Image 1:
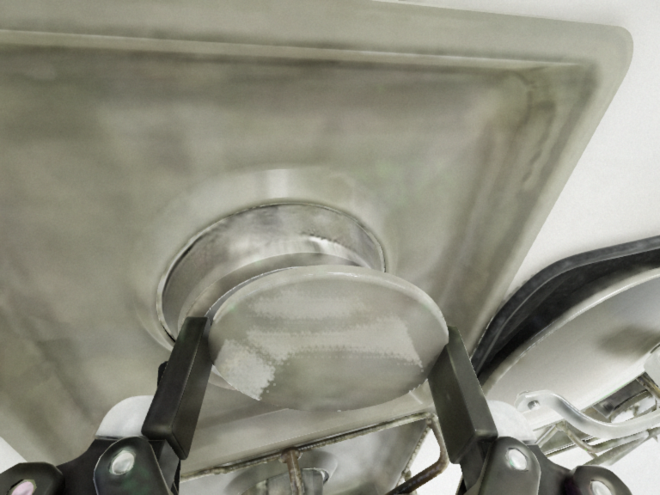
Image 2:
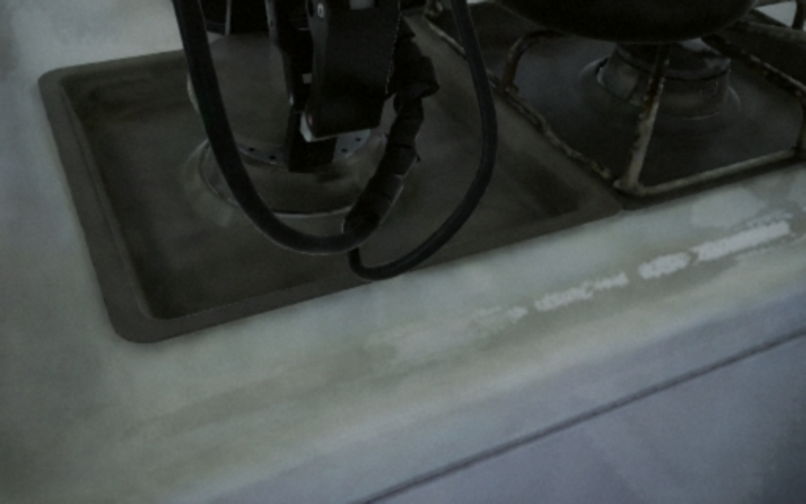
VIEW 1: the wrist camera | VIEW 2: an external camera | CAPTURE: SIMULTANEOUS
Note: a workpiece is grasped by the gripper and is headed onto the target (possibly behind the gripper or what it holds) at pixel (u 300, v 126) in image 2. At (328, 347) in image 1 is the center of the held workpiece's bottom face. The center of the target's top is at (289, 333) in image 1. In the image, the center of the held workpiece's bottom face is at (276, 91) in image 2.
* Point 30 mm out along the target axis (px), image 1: (307, 406)
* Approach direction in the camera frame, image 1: [-0.28, -0.60, 0.75]
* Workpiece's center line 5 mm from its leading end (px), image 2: (277, 82)
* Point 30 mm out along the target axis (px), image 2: (298, 69)
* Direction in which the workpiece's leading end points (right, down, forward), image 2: [-0.21, 0.61, 0.76]
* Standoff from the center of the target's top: 0.0147 m
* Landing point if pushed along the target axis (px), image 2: (277, 118)
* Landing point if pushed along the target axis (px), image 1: (318, 316)
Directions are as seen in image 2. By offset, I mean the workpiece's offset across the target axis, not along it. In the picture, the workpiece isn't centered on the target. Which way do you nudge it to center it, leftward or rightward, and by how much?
Rightward, 10.6 mm
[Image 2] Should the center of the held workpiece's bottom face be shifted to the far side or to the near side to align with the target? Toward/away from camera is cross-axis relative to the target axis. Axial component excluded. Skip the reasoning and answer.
Near side
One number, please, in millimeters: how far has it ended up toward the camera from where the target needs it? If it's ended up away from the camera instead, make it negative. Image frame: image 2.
-8.0 mm
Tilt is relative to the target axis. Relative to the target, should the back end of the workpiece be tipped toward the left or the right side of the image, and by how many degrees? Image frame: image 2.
Toward the left side, 7.8 degrees
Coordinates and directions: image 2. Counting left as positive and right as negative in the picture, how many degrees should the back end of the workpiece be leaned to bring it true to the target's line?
7.8°
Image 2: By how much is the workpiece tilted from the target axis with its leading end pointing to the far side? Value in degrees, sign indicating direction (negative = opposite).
13.2
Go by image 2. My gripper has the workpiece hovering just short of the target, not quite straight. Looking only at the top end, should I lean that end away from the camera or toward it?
Away from the camera.
